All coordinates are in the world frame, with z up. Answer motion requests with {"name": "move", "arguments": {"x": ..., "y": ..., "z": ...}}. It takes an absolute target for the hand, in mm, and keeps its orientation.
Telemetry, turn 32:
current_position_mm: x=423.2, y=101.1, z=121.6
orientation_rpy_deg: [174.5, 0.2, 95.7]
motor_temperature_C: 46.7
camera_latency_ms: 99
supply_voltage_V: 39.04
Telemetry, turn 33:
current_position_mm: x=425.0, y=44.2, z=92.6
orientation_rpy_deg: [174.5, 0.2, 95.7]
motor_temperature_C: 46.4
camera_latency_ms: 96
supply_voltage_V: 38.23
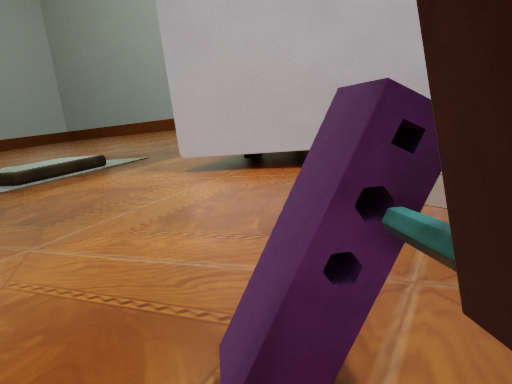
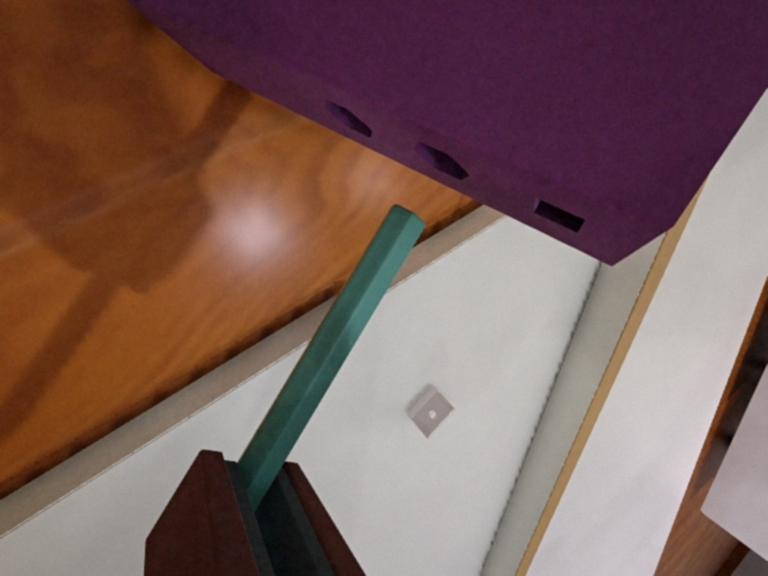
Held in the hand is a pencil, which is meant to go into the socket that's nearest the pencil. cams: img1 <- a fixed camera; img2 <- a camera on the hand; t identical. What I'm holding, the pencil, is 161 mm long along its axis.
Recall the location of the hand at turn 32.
x=423.2, y=101.1, z=121.6
